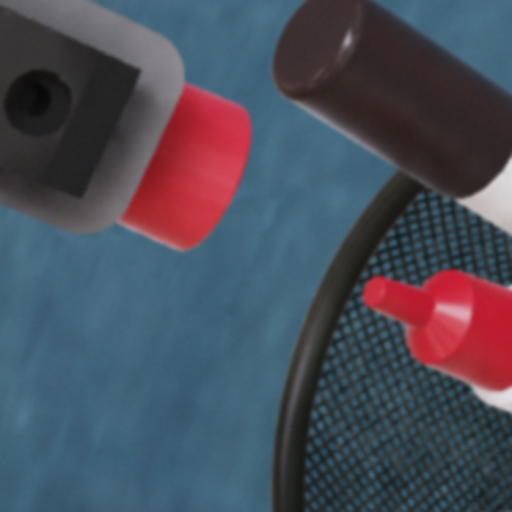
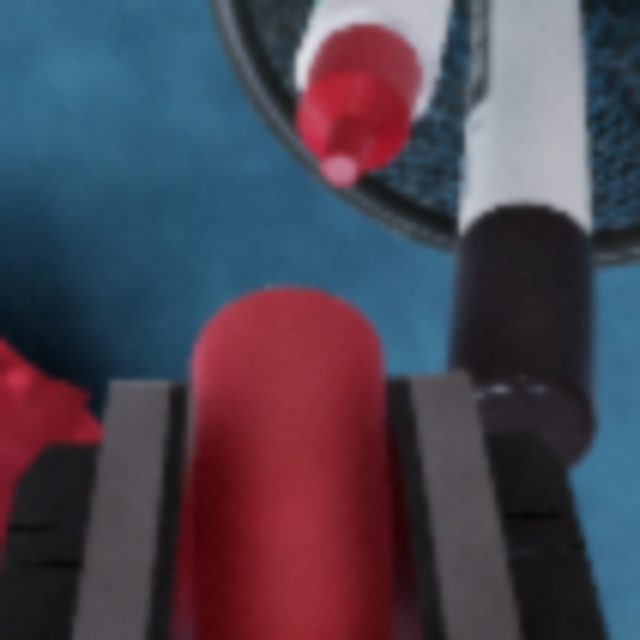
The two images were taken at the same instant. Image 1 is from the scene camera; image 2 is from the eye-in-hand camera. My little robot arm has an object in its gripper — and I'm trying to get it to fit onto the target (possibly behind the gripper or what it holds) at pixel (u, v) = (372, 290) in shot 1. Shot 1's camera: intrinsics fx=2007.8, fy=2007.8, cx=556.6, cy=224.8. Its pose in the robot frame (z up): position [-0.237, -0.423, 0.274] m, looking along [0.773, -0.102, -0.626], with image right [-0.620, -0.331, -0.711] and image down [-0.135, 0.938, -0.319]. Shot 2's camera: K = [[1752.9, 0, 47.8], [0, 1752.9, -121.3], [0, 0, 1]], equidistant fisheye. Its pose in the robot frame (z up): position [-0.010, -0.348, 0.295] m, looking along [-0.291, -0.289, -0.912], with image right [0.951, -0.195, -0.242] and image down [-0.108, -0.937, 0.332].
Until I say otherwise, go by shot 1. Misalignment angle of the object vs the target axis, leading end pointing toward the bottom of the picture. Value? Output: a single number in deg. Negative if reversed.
1
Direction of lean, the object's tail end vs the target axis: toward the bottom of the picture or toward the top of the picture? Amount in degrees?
1° up
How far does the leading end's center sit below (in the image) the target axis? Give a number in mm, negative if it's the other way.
-5.2
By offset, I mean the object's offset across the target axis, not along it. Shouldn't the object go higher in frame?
No
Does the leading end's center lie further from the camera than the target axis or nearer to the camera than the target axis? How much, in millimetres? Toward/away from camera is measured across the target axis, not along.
2.5 mm nearer
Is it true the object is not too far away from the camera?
Yes
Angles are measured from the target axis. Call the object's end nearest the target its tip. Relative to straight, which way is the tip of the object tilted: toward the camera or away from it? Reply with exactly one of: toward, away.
toward
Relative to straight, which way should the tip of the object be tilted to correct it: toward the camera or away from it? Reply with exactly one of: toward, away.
away
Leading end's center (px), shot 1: [210, 178]
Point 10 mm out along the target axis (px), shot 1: [307, 265]
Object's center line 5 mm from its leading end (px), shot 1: [171, 161]
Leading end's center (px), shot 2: [287, 364]
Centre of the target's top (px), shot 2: [340, 170]
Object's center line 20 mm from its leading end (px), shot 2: [291, 506]
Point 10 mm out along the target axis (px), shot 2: [331, 218]
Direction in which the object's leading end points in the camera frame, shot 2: [0.10, -0.35, 0.93]
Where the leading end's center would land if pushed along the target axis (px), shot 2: [320, 213]
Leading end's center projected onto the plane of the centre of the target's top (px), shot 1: [399, 255]
